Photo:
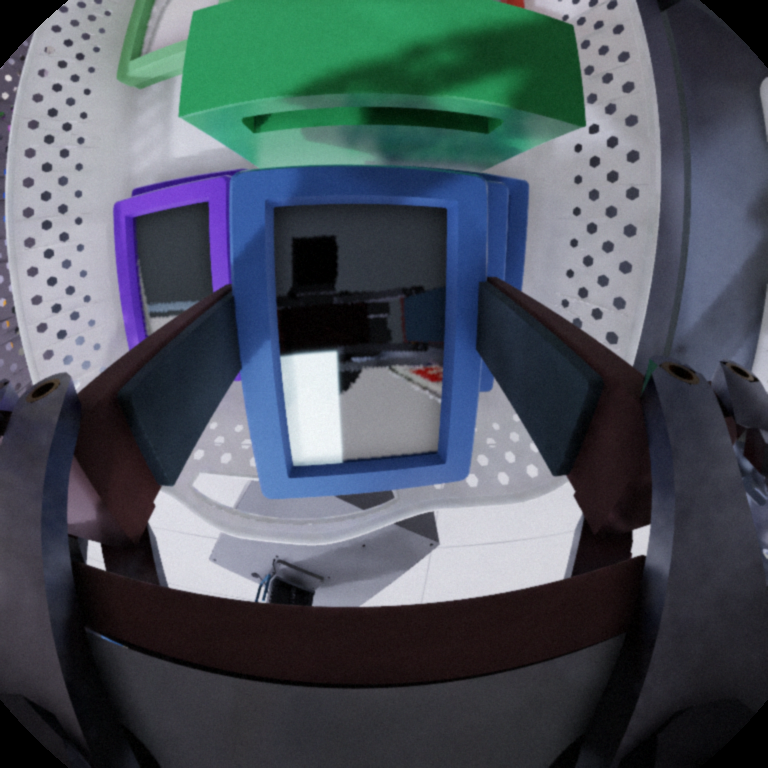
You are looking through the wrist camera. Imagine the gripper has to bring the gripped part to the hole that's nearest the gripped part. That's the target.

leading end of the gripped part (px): (361, 168)
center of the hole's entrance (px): (373, 116)
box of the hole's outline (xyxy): [237, 118, 507, 134]
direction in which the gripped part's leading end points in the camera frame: [0.00, -0.94, -0.33]
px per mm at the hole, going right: 3.6
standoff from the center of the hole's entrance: 16.4 mm
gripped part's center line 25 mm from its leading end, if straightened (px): (362, 254)
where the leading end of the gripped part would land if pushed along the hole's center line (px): (361, 116)
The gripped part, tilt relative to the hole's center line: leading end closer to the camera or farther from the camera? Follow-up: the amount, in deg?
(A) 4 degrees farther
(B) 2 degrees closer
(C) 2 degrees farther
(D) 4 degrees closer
A
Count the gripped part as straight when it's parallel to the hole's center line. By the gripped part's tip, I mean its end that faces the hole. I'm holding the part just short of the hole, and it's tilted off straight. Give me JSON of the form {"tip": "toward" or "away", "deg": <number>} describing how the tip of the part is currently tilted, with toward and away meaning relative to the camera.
{"tip": "away", "deg": 4}
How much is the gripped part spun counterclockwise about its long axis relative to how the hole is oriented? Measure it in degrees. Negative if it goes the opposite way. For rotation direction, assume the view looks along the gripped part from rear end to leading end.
-6
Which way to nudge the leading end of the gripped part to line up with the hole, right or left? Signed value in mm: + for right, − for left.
3.3
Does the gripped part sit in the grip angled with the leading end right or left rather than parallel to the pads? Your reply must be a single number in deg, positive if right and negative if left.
1
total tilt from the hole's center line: 4 degrees
